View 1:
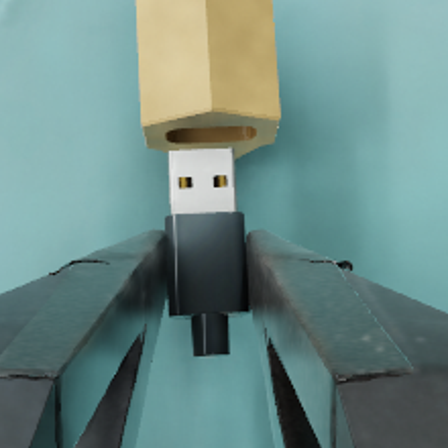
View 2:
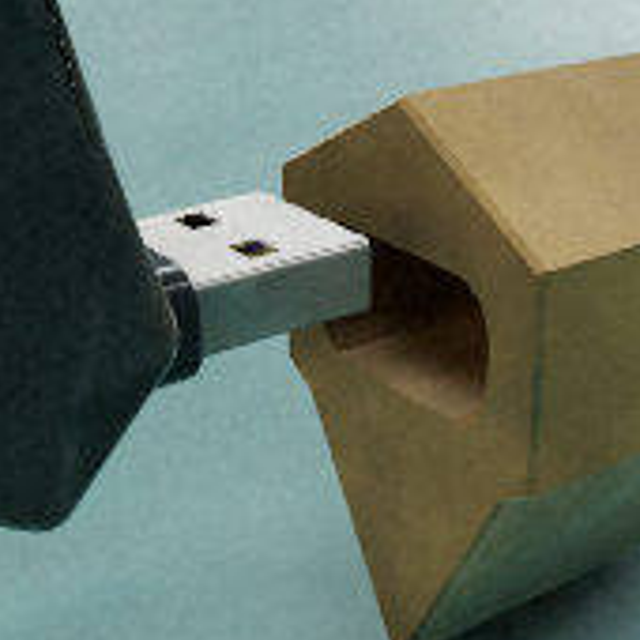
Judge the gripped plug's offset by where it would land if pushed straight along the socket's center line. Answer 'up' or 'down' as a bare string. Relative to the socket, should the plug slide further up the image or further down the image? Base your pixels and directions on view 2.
down

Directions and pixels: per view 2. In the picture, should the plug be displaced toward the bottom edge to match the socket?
Yes

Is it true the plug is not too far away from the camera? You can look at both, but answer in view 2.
Yes

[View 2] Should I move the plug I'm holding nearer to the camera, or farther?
I should move it farther.

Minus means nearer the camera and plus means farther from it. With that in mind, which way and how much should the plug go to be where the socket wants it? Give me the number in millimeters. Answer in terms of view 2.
+1 mm
